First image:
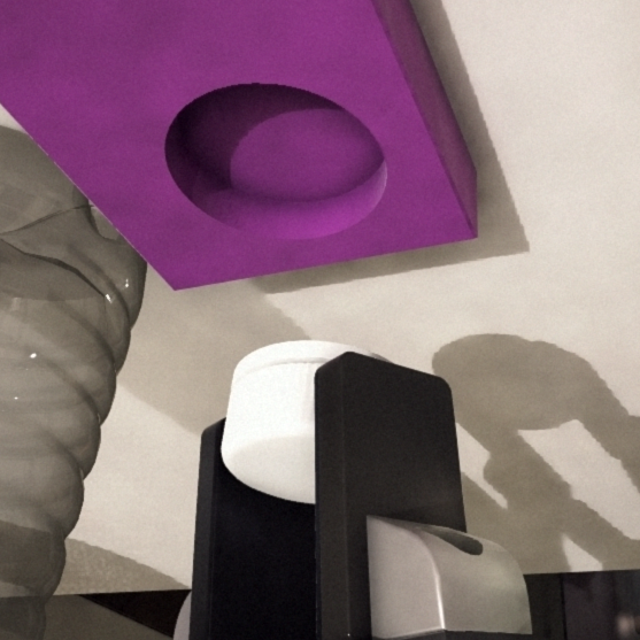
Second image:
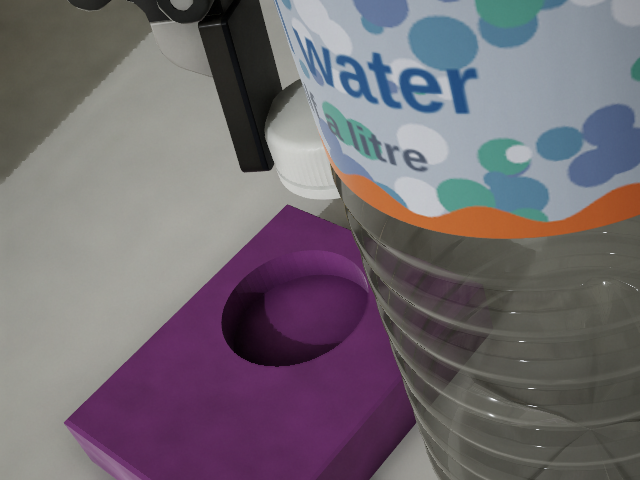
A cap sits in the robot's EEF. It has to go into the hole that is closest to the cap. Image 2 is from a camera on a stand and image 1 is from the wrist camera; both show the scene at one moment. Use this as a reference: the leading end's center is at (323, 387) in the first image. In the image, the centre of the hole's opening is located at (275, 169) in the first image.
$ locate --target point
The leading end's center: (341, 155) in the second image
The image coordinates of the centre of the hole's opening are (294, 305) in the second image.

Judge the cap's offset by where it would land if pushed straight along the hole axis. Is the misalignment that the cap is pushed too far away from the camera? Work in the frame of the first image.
Yes
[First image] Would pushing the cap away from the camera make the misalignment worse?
Yes
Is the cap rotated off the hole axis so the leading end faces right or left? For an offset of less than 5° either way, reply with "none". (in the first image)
none
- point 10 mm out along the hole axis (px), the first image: (266, 216)
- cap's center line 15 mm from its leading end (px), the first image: (314, 473)
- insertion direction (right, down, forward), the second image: [0.26, 0.70, 0.67]
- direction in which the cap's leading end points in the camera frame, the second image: [0.26, 0.70, 0.66]
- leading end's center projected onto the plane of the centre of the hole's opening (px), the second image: (366, 231)
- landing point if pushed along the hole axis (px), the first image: (338, 267)
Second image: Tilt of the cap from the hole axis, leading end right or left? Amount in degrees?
0°
